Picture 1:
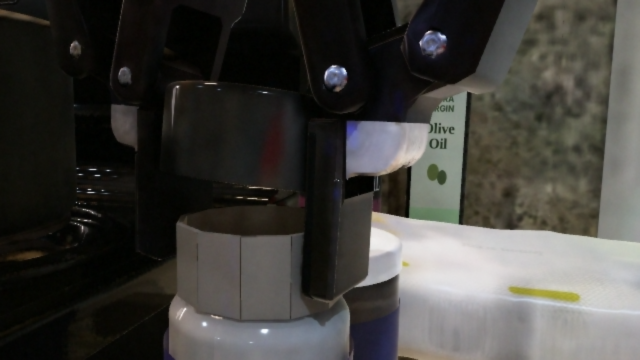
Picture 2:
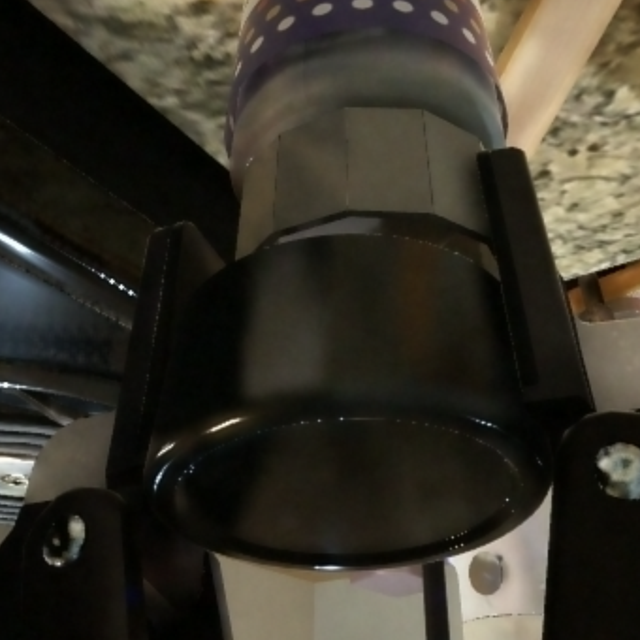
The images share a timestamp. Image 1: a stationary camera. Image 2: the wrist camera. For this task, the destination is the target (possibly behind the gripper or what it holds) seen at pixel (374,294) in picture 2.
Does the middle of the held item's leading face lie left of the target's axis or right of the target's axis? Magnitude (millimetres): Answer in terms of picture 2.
left, 3.2 mm

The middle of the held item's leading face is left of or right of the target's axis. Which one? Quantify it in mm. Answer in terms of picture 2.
left, 3.2 mm

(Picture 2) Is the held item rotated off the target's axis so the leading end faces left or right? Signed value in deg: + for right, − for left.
1

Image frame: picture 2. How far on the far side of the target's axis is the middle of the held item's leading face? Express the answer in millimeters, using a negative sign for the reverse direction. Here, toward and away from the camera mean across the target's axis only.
-0.5

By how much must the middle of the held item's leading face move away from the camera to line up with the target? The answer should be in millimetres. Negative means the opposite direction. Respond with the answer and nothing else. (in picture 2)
0.5

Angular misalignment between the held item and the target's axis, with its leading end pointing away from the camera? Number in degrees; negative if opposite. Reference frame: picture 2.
7

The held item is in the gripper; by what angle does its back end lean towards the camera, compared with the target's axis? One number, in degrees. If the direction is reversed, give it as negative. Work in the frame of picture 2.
7
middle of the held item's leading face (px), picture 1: (255, 184)
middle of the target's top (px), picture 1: (261, 218)
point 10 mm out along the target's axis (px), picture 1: (262, 176)
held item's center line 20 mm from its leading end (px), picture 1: (263, 101)
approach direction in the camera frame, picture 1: [-0.02, 0.99, 0.12]
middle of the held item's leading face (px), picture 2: (351, 343)
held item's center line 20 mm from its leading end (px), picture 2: (351, 495)
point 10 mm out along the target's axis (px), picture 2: (376, 361)
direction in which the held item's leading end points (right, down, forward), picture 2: [0.01, -0.70, 0.72]
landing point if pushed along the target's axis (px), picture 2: (351, 293)
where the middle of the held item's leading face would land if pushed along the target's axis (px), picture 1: (255, 216)

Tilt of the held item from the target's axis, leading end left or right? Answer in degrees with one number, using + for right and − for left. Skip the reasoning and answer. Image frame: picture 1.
-5
